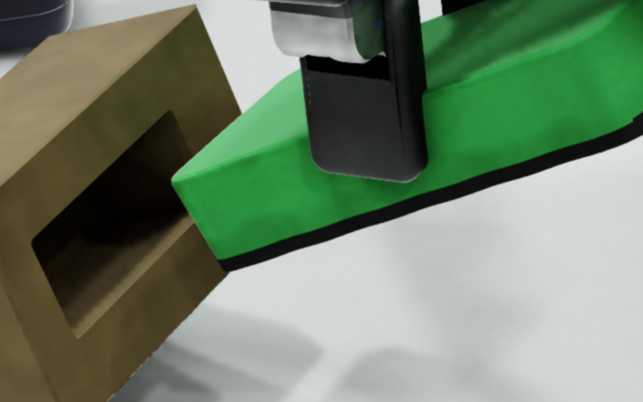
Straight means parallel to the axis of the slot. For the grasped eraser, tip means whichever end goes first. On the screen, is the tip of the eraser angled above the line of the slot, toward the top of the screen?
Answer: No
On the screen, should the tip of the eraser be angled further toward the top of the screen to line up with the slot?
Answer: Yes
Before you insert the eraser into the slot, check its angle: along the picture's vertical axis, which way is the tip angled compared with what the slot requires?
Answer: Down
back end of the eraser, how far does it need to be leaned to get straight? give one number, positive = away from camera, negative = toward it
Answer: +3°
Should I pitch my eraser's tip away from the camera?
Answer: No.
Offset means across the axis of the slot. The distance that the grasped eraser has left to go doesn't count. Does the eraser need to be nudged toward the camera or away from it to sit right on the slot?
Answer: Toward it
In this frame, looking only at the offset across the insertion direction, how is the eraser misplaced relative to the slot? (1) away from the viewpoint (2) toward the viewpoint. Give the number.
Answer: 1
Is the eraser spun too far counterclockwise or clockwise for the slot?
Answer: Clockwise
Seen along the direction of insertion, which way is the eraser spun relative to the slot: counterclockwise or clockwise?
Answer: It's spun clockwise.
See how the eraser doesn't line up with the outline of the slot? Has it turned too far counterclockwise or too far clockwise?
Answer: clockwise
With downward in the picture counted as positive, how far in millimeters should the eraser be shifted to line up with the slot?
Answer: +5 mm
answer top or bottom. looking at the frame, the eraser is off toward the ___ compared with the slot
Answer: top
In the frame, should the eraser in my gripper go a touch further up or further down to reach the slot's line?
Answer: down
